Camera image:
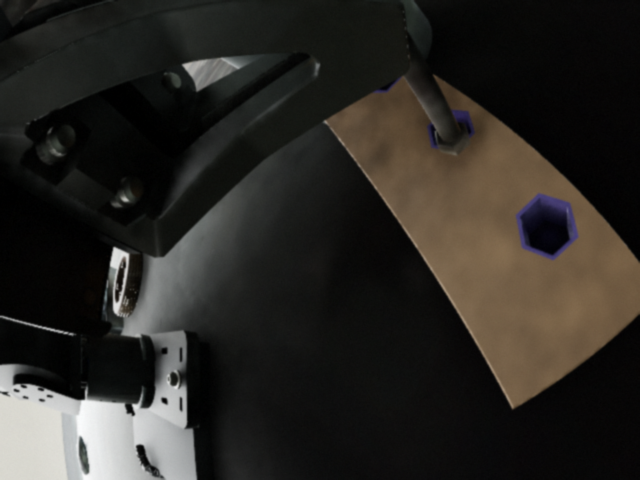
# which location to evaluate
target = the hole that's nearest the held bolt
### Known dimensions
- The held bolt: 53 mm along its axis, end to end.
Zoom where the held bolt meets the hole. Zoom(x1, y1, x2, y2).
zoom(340, 40, 530, 230)
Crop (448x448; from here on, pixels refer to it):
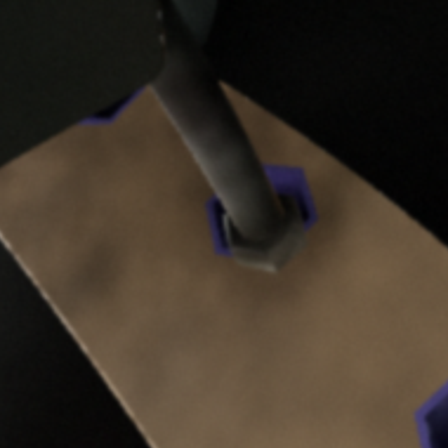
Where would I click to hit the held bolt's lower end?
(270, 240)
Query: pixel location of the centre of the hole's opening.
(259, 210)
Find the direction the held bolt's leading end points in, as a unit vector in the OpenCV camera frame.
[0.60, 0.29, 0.74]
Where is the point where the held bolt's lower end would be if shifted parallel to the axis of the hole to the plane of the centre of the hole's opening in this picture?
(280, 254)
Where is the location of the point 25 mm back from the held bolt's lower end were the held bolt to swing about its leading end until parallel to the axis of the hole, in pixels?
(158, 100)
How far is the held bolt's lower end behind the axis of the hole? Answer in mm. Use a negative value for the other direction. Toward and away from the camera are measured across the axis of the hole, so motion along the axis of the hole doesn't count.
-6.9
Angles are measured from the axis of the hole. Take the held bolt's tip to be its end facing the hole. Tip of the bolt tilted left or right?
Left
